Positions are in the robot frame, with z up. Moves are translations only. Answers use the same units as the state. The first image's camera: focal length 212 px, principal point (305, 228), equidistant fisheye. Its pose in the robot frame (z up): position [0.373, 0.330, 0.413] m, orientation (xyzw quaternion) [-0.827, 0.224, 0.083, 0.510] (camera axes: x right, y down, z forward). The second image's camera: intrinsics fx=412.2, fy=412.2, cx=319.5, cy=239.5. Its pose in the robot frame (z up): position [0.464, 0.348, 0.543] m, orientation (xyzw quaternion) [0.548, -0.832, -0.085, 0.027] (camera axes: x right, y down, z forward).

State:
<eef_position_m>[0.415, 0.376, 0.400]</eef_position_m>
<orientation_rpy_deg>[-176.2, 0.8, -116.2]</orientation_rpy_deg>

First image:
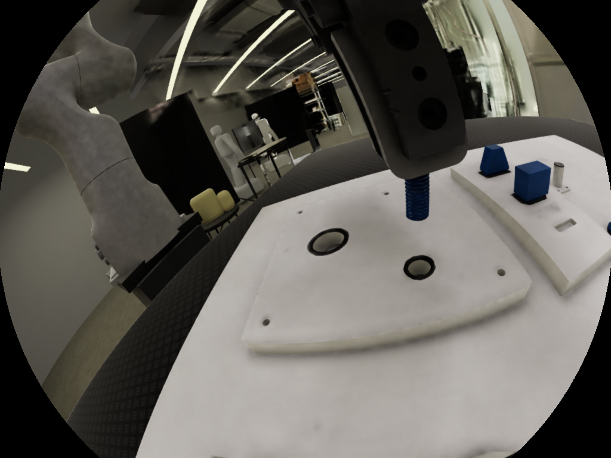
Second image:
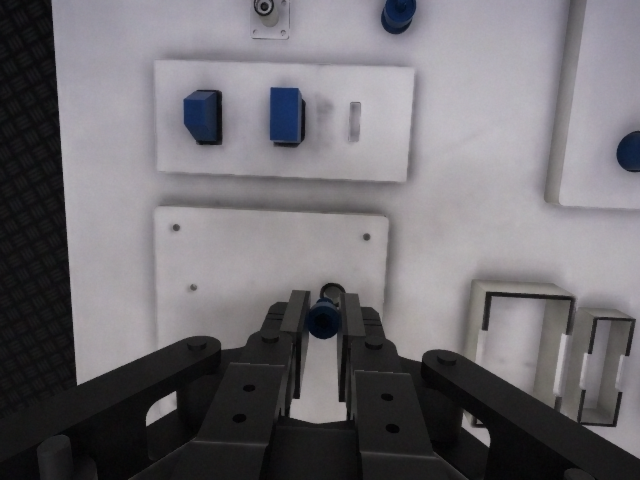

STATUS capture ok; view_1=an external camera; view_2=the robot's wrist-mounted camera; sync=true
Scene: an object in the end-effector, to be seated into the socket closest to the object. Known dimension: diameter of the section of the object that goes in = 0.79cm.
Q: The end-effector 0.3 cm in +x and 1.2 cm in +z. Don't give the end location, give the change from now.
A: [0.003, 0.000, 0.012]
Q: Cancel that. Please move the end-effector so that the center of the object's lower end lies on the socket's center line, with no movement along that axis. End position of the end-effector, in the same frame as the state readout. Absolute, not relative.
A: [0.412, 0.374, 0.400]
